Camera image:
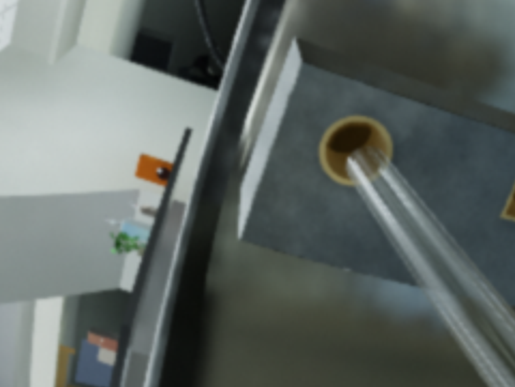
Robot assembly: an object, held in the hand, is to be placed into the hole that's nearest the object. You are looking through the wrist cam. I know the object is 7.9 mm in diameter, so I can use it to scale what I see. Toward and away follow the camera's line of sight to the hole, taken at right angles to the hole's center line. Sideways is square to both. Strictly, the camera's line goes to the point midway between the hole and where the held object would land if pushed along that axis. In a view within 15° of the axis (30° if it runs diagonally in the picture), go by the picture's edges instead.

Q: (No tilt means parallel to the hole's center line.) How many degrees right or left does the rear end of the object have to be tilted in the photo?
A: 5° left.
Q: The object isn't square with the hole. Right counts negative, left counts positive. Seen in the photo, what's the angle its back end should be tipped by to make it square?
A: 5°
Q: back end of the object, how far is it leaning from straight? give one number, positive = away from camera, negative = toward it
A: +7°
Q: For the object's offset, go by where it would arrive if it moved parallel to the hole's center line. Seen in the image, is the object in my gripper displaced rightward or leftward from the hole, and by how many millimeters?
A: Rightward, 0.6 mm
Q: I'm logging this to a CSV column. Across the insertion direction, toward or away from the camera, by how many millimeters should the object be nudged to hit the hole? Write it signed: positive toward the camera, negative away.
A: 3.0
